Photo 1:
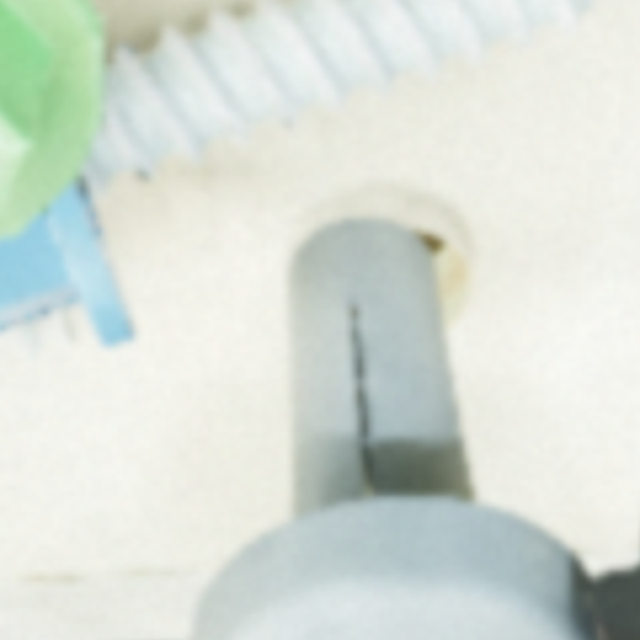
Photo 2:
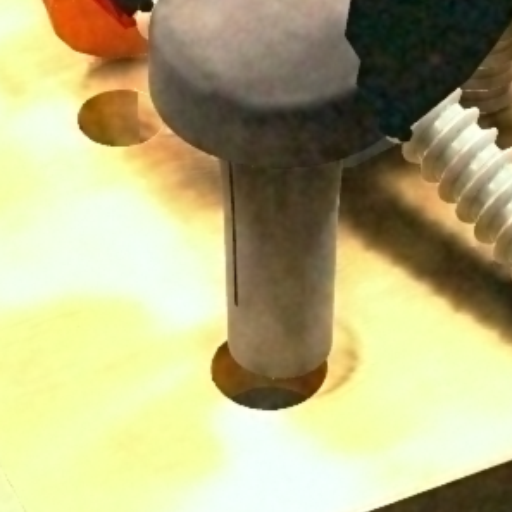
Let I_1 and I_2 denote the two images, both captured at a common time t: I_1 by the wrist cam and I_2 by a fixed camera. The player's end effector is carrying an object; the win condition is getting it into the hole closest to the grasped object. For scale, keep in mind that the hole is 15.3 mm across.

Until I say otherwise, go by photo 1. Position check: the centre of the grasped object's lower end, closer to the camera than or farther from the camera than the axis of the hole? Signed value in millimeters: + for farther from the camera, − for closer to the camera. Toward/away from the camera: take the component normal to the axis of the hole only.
-3.3

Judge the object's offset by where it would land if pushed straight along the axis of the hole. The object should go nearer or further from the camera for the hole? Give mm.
Further, 3.3 mm.

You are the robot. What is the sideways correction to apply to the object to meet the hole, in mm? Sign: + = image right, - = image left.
+2.7 mm
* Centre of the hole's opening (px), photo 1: (391, 291)
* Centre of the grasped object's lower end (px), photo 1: (360, 272)
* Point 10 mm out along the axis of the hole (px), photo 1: (400, 361)
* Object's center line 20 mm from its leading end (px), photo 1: (374, 418)
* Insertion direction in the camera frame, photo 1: [-0.08, -0.75, 0.66]
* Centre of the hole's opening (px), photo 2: (269, 368)
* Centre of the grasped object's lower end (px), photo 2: (280, 342)
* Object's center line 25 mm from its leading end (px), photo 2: (280, 203)
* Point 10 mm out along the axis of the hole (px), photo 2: (268, 314)
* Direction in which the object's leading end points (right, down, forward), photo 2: [-0.01, 0.70, 0.72]
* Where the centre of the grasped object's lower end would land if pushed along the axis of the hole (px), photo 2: (280, 346)
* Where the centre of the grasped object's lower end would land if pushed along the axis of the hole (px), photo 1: (360, 268)
